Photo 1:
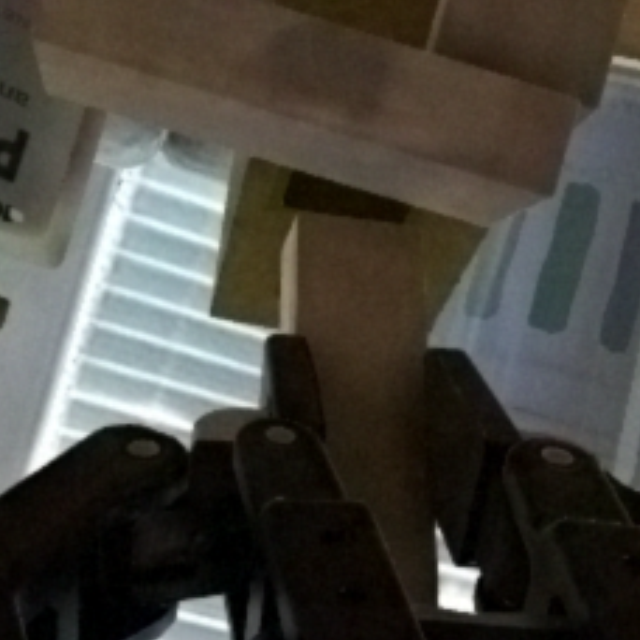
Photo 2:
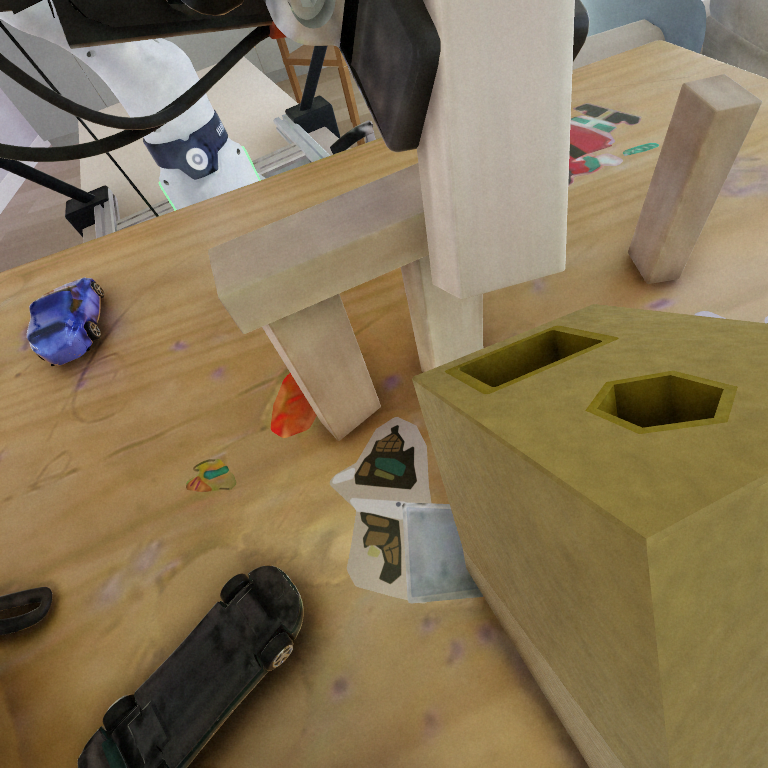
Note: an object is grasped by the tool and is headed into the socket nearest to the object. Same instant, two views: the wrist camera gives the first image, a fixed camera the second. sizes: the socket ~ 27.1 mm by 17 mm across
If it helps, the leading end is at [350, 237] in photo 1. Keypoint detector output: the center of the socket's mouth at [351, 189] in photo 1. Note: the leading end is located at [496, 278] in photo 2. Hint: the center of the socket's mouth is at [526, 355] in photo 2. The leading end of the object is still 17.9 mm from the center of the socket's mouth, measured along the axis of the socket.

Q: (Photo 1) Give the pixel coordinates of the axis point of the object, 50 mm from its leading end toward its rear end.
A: [351, 477]
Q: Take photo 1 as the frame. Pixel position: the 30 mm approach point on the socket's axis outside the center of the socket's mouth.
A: [347, 298]
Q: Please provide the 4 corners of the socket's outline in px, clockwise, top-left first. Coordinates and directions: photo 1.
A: [298, 149], [427, 172], [401, 227], [281, 205]
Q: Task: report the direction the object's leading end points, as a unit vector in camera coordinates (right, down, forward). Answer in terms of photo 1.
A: [0.08, -0.90, 0.42]
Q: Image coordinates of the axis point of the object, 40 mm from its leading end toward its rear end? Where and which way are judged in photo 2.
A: [487, 53]
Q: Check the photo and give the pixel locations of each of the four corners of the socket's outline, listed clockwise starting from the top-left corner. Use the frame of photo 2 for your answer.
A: [456, 368], [552, 329], [604, 340], [493, 387]
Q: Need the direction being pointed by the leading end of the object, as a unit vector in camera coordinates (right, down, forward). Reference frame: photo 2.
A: [0.17, 0.86, 0.48]
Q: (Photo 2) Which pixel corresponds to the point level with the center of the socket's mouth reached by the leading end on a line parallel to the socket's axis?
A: [511, 353]
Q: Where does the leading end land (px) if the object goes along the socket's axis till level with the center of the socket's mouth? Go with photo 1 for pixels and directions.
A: [352, 174]
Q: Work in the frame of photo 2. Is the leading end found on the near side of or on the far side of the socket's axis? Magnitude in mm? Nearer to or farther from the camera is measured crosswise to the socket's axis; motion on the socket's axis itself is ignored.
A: far side, 3 mm
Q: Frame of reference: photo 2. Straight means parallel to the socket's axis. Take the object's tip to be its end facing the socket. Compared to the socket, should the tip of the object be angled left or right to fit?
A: Right.
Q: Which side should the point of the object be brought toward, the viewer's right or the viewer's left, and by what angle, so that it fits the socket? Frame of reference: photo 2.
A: The viewer's right, 9°
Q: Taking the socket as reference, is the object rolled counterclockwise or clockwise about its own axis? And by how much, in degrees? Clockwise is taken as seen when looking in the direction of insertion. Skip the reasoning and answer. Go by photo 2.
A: clockwise, 1 degree
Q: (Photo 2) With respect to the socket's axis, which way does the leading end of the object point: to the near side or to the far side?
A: far side
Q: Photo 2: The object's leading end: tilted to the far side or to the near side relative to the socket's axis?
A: far side
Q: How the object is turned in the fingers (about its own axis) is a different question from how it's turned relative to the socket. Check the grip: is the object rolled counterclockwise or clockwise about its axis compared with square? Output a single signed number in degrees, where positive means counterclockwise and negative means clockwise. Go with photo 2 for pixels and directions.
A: -5
